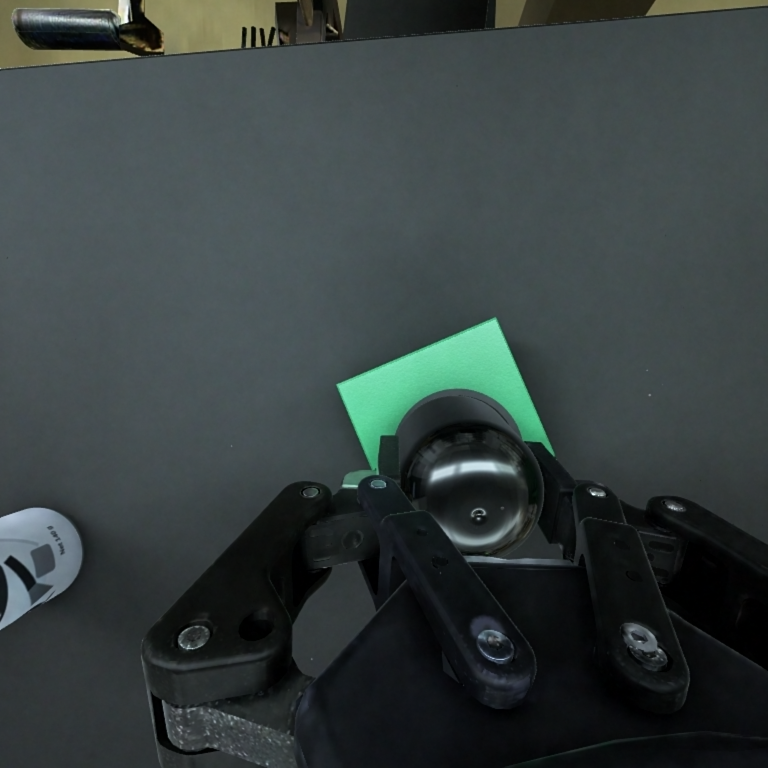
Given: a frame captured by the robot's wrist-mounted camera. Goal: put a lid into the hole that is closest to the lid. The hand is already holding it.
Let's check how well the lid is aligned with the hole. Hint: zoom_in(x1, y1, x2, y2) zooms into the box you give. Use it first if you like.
zoom_in(300, 320, 560, 580)
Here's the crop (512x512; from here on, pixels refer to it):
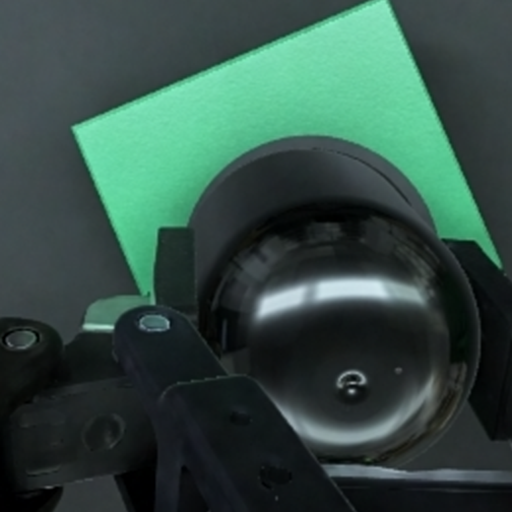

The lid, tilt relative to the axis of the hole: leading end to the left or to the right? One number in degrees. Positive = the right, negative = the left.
-1

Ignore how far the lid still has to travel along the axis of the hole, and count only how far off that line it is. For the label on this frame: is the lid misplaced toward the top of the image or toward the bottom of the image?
Top

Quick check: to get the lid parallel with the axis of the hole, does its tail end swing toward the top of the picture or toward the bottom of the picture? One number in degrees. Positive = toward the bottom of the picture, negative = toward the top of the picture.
-13

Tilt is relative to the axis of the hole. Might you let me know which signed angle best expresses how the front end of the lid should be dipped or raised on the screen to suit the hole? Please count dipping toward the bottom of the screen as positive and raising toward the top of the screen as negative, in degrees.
+13°

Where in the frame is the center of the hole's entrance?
[310, 264]

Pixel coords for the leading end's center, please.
[300, 262]

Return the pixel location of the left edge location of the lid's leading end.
[182, 263]

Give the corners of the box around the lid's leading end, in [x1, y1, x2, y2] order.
[183, 149, 418, 369]

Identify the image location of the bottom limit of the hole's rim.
[310, 380]

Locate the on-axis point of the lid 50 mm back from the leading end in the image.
[348, 379]

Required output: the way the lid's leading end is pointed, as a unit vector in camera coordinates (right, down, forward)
[0.01, -0.21, 0.98]

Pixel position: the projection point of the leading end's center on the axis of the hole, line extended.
[314, 268]

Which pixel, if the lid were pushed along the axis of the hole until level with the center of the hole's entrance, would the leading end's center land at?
[297, 258]

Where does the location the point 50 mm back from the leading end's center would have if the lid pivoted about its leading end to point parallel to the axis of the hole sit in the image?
[342, 313]

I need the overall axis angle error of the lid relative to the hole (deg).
13°
